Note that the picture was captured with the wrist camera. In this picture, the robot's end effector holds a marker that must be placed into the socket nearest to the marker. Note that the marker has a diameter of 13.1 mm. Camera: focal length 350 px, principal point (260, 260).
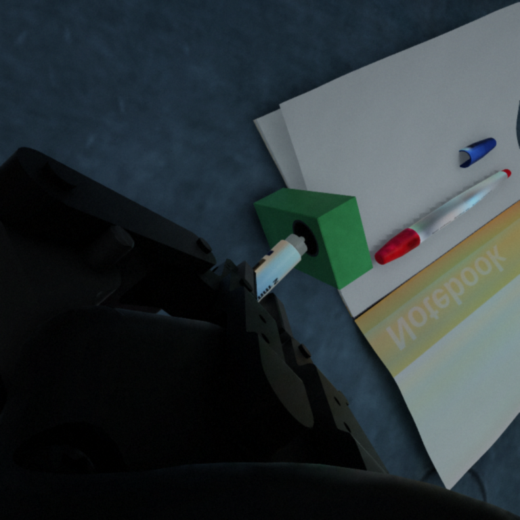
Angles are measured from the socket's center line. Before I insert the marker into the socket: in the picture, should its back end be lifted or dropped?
Lifted
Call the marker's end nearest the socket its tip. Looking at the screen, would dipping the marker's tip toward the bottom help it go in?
Yes
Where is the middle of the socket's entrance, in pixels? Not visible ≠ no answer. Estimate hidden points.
(305, 238)
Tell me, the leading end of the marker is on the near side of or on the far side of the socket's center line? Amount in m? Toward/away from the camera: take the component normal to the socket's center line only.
0.0076 m to the near side
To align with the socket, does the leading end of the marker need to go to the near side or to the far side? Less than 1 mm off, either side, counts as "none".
Far side
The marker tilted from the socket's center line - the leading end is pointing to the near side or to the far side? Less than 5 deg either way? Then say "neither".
neither
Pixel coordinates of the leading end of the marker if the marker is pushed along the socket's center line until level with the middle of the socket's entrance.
(310, 233)
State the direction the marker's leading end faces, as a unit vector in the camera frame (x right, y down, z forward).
[0.70, -0.67, 0.25]
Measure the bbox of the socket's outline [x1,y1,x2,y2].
[294, 222, 317, 254]
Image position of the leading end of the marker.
(303, 237)
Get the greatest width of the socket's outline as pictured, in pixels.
36
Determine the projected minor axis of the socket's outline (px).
16
